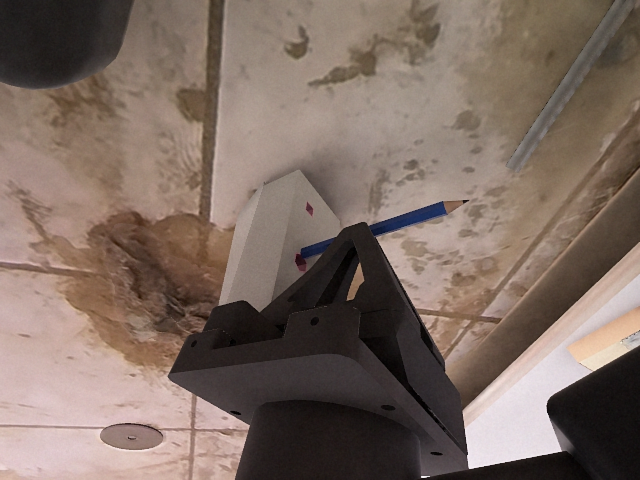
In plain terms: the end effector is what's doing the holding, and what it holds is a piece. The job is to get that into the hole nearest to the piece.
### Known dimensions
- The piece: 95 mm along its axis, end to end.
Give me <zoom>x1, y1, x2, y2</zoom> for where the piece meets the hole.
<zoom>250, 200, 350, 300</zoom>
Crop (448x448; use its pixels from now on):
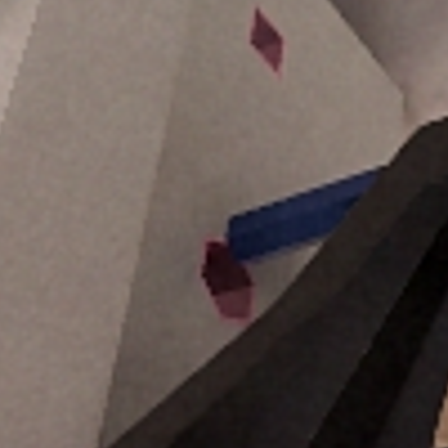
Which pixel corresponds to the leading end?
(240, 241)
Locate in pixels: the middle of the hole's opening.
(228, 280)
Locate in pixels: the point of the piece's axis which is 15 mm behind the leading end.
(335, 210)
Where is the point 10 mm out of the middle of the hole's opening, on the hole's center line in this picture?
(291, 260)
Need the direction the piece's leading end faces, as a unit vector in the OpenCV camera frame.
[-0.84, 0.28, 0.46]
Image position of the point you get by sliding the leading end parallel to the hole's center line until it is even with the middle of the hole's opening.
(229, 244)
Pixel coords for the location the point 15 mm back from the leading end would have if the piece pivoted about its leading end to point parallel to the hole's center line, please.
(335, 210)
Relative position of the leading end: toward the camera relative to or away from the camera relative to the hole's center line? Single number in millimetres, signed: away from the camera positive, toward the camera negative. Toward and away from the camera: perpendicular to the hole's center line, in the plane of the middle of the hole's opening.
3
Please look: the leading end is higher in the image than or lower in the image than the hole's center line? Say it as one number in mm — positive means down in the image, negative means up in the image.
-4
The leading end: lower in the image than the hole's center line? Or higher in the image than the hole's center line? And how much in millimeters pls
higher, 4 mm
